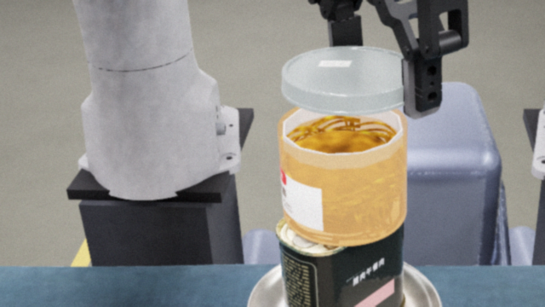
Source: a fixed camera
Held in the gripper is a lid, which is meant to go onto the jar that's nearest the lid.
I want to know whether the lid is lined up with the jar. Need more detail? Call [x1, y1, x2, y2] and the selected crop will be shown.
[250, 0, 480, 230]
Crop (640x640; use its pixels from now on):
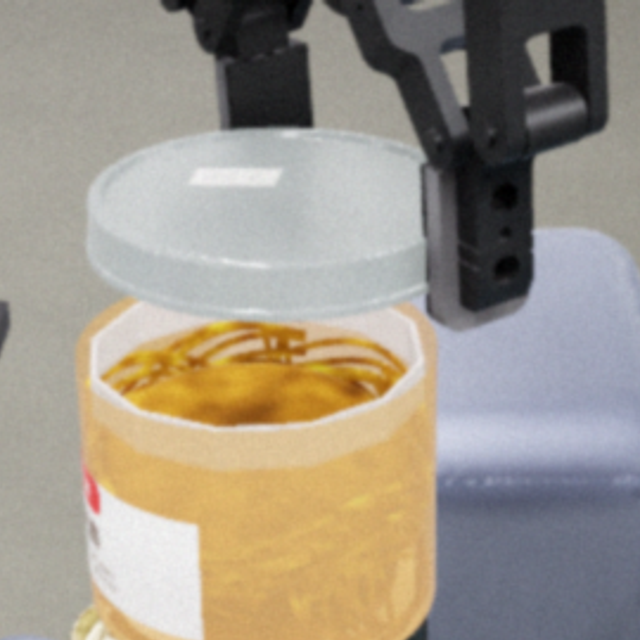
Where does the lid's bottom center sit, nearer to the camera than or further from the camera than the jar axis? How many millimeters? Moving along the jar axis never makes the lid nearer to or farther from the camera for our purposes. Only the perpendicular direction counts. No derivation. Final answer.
further, 2 mm
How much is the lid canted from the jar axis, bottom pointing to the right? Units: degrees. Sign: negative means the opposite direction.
-1
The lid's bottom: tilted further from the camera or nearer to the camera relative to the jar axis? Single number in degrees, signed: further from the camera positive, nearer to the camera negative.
-2
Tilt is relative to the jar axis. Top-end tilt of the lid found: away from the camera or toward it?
The top end is tilted 2° away from the camera.
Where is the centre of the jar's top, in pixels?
[254, 348]
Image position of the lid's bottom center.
[275, 244]
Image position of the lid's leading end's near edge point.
[279, 322]
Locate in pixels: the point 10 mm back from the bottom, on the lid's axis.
[275, 202]
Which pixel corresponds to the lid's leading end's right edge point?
[467, 241]
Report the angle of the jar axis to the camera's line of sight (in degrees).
63°
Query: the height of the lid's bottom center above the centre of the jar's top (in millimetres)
25 mm
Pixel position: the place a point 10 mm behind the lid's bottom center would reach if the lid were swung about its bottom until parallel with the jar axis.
[275, 203]
